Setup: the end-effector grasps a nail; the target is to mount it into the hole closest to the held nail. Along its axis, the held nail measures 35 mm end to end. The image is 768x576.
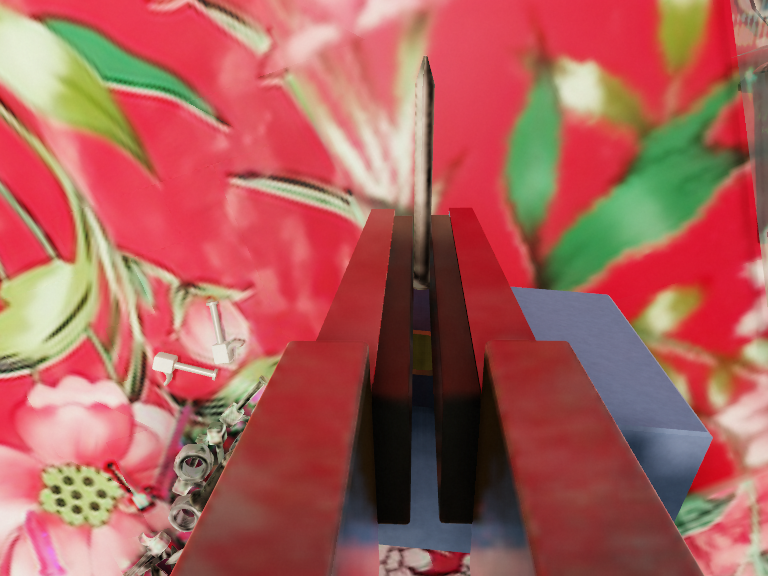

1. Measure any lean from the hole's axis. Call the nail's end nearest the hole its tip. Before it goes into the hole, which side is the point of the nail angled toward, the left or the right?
It's angled toward the right.

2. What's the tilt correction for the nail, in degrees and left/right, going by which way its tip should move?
4° left

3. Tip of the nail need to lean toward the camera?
Yes

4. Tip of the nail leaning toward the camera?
No

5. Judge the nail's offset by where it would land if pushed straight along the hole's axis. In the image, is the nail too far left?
Yes

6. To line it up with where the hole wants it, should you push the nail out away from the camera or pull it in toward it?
Pull in
